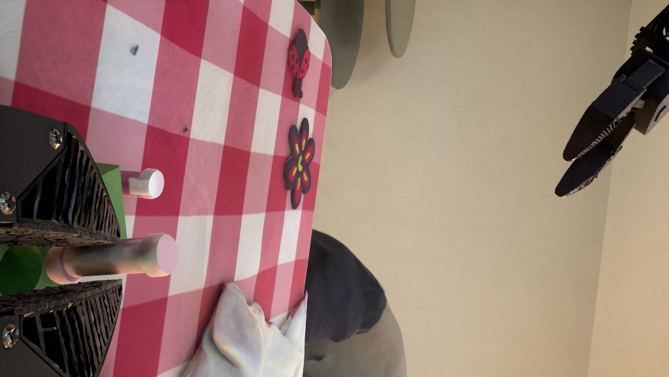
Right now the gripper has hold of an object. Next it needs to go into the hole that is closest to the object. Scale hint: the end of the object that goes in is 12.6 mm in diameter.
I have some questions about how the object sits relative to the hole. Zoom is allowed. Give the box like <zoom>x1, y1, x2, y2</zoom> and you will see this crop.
<zoom>0, 107, 270, 377</zoom>
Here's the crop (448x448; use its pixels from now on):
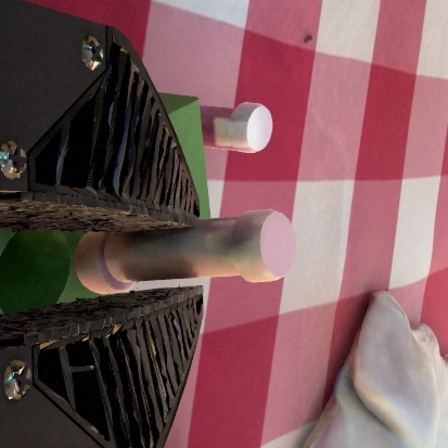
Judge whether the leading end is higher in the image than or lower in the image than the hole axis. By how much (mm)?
3.9 mm higher
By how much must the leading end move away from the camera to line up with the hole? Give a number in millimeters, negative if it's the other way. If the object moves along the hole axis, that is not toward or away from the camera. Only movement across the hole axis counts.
-10.6
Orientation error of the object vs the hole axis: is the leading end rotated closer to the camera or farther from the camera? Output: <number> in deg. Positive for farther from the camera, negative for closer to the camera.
6
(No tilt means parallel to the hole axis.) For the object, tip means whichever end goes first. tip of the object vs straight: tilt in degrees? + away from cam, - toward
+6°
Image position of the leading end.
(96,260)
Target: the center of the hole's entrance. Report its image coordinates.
(34,271)
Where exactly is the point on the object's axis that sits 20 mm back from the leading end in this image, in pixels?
(186,253)
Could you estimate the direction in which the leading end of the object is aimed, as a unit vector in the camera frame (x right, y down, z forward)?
[-0.95, 0.10, 0.31]
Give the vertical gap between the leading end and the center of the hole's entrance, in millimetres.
3.8
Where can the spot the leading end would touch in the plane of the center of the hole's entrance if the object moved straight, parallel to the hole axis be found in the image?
(79,257)
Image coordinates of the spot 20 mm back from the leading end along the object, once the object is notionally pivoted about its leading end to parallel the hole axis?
(189,276)
